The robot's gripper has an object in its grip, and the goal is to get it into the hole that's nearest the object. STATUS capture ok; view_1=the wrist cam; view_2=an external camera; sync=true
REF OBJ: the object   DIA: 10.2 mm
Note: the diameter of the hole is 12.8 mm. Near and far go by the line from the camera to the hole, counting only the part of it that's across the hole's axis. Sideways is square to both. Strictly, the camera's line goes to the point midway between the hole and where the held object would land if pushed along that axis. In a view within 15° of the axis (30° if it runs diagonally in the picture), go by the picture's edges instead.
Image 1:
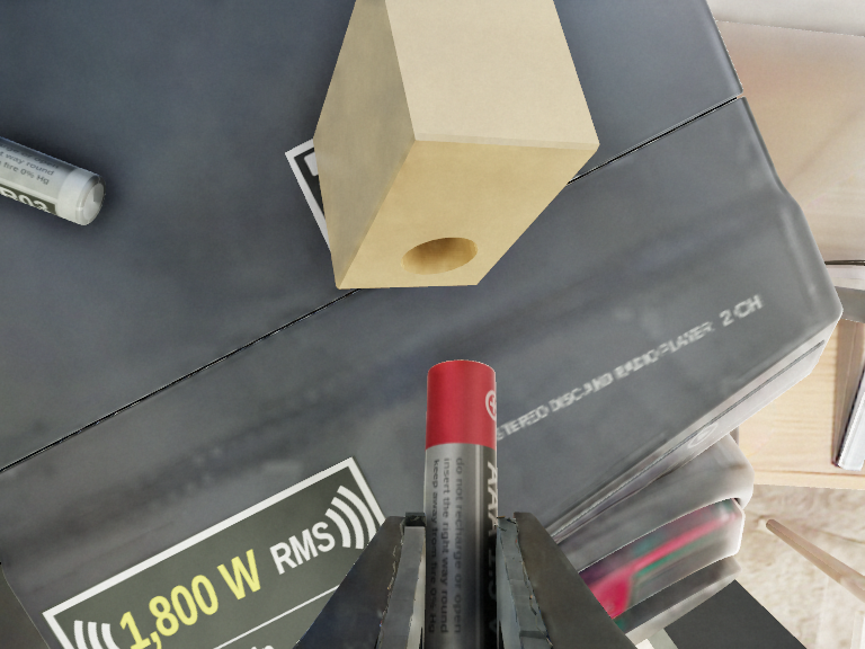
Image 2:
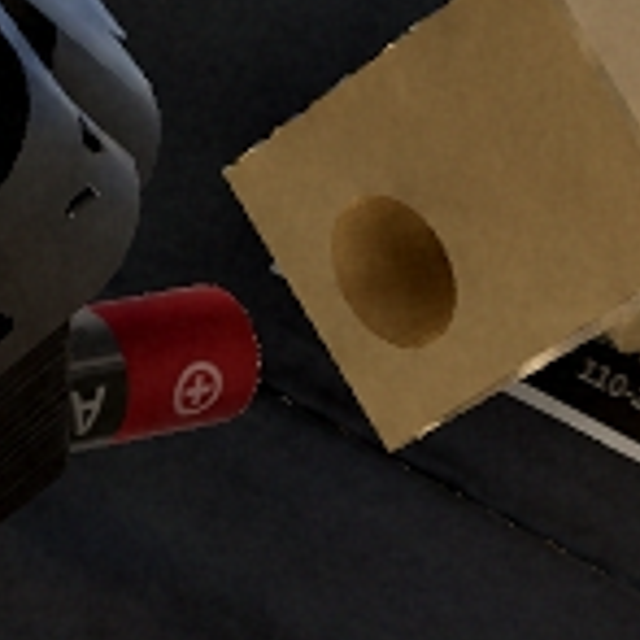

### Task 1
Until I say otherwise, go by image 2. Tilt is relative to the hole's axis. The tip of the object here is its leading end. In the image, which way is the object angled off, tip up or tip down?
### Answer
Tip down
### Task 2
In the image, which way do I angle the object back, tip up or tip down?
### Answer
Tip up
